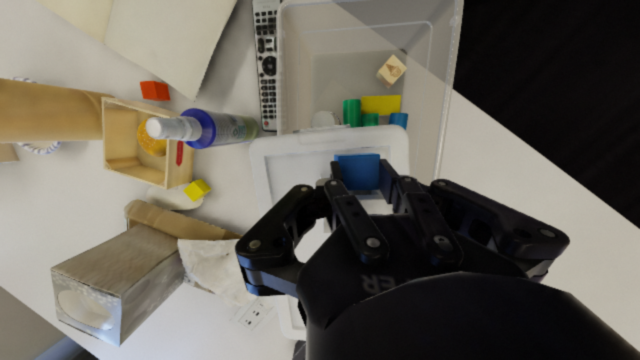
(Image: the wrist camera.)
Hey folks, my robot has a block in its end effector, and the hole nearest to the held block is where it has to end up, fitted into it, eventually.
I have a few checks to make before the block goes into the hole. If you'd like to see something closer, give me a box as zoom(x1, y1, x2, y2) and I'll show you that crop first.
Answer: zoom(310, 120, 410, 220)
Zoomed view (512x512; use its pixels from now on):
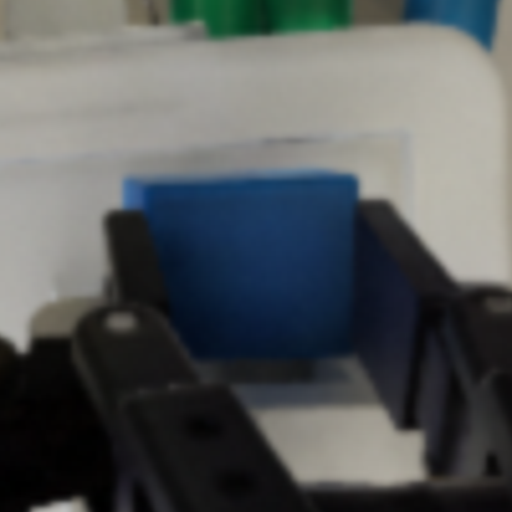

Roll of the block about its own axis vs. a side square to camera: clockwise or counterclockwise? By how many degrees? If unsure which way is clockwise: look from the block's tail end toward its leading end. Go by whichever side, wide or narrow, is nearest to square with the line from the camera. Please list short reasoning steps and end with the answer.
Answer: Across its leading end, its midline runs from (127, 353) to (341, 345)
Square to the camera, that would run from (127, 348) to (346, 351)
So it's rolled about 11° counterclockwise
So: 11° counterclockwise

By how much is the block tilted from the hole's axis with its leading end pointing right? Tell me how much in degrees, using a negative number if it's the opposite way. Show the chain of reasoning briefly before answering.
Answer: Leading end at (234, 349)
20 mm back along its center line: (235, 233)
If it were straight, that would be at (238, 234)
The difference has a component of 3.1 px left
At about 6.1 px/mm, that's 3.1 / 6.1 = 0.5 mm
Its tail end leans asin(0.5 / 20) = 1° that way, so its leading end points right
So: 1

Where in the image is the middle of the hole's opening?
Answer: (231, 368)

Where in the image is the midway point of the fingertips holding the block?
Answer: (240, 252)

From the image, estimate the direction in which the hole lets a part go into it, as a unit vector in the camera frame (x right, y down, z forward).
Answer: [0.01, 0.97, 0.24]

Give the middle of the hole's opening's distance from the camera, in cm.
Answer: 17.8 cm

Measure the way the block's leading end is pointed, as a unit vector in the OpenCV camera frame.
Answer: [0.03, 0.98, 0.21]

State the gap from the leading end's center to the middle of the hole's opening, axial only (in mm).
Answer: 2.7

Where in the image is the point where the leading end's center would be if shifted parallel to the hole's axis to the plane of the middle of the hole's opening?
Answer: (234, 365)
